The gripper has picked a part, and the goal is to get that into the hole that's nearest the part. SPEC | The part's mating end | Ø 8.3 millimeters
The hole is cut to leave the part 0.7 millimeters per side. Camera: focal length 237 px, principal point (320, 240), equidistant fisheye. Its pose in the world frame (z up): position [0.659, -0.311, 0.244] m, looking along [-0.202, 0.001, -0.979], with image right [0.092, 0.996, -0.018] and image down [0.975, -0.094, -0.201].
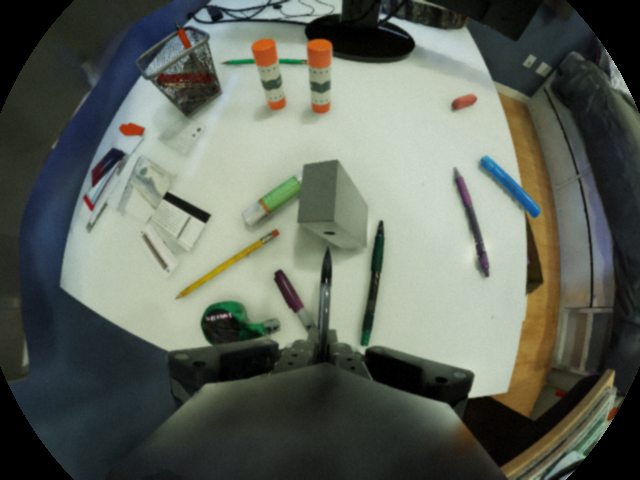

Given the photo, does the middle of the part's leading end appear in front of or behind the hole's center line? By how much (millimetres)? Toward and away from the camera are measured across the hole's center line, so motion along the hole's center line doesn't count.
Hard to tell from this view: somewhere between 10 mm in front and 4 mm behind. I'd look again from closer, or from another side.
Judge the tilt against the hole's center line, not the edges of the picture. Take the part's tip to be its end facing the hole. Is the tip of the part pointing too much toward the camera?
No
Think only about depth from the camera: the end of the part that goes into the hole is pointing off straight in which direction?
Away from the camera
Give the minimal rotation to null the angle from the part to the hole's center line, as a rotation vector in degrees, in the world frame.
[1, 7, -1]
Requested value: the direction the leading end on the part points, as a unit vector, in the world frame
[-0.98, 0.15, -0.13]
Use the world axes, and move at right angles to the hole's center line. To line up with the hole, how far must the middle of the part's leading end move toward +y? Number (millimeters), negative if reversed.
0
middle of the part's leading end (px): (328, 247)
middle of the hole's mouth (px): (329, 233)
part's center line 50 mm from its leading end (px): (324, 313)
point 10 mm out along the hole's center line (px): (328, 245)
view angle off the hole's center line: 77°
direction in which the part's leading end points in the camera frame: [0.07, -0.94, 0.33]
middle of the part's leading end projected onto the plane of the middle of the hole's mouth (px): (329, 232)
